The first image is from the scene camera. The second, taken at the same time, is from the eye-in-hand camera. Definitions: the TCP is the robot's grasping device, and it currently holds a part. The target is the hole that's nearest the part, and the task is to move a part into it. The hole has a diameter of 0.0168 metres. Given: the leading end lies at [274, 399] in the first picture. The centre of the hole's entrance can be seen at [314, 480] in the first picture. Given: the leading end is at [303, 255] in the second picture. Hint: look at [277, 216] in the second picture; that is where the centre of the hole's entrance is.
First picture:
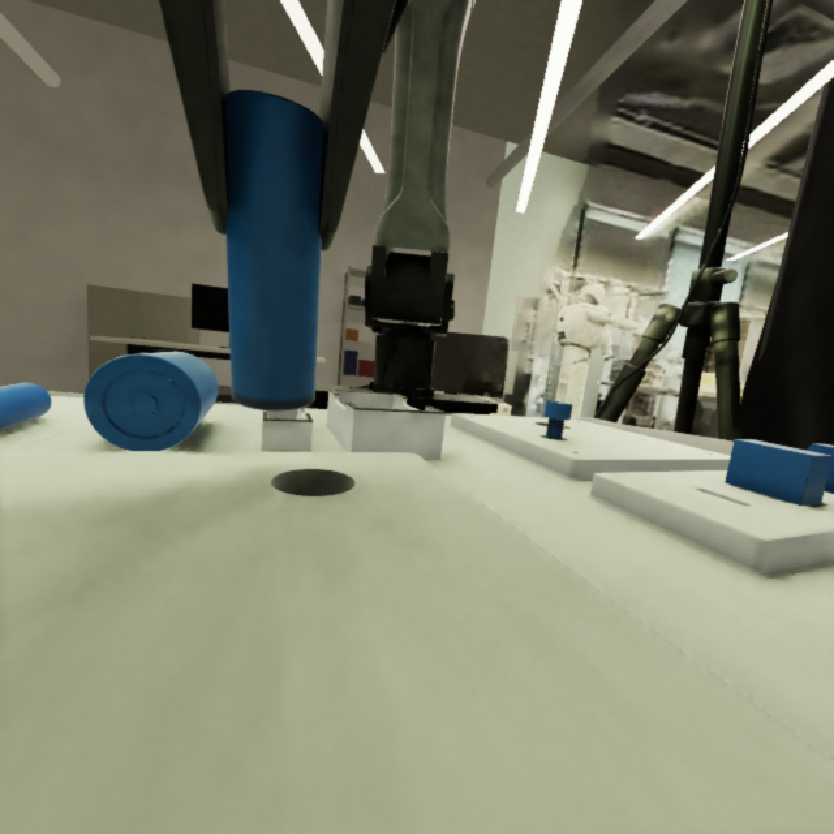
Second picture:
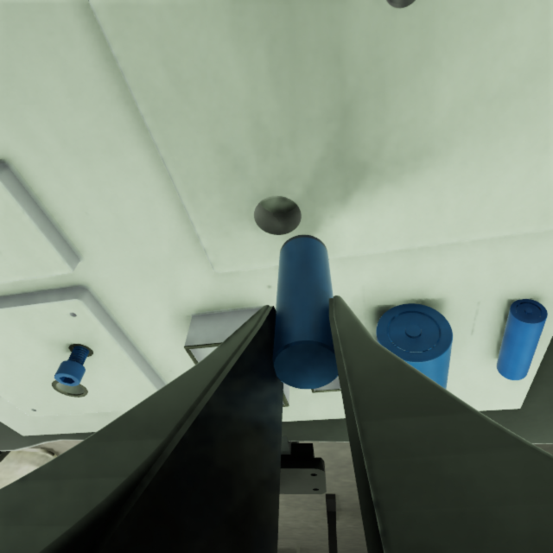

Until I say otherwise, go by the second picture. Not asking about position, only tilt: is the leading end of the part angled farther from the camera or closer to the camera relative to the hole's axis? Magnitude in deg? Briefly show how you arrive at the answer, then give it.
If it were straight, the part would be seen about 42° from end-on
It's seen about 31° from end-on
Its back end leans 42 - 31 = 11° closer to the camera, so its leading end points farther from the camera
Final answer: Farther, 11°
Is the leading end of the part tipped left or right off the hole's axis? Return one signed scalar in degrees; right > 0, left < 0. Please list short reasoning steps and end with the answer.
Leading end at [303, 255]
30 mm back along its center line: [304, 312]
If it were straight, that would be at [303, 326]
The difference has a component of 0.5 px left
At about 3.63 px/mm, that's 0.5 / 3.63 = 0.1 mm
Its back end leans asin(0.1 / 30) = 0° that way
Final answer: 0
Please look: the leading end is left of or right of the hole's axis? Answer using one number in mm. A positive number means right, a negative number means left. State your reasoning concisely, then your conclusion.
Leading end at [303, 255], hole at [277, 216]
Gap along the axis ≈ 16.0 mm
Pushed straight in, it lands at [303, 225]
Its miss has a component of 26.3 px right
Scale that way ≈ 2.77 px/mm
Offset = 26.3 / 2.77 = 9.5 mm
Final answer: 9.5
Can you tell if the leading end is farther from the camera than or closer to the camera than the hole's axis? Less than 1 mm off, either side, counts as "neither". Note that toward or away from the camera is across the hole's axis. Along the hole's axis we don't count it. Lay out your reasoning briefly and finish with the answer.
The second picture: leading end at [303, 255], hole at [277, 216]
The first picture: leading end at [274, 399], hole at [314, 480]
Let g be the gap along the axis, d the offset away from the second picture's camera, and s the offset to the right in the second picture
s ≈ 9.5 mm
In the second picture it looks 12.1 mm out along the axis: 0.59 g + 0.81 d - 0.05 s = 12.1
In the first picture it looks 16.7 mm out along the axis: 0.95 g + 0.33 d + 0.03 s = 16.7
Solving: g = 15.9 mm, d = 3.9 mm
Final answer: Farther
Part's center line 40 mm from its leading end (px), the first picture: [277, 180]
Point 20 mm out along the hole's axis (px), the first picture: [320, 385]
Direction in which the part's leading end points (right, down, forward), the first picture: [-0.13, 0.94, 0.32]
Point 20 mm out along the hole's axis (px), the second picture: [274, 253]
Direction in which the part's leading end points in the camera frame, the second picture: [0.05, -0.56, 0.82]
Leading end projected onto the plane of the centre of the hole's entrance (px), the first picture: [271, 472]
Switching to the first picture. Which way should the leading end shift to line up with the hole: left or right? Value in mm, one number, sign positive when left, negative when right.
-8.8
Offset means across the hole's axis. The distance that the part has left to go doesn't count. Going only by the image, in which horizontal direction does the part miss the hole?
Leftward
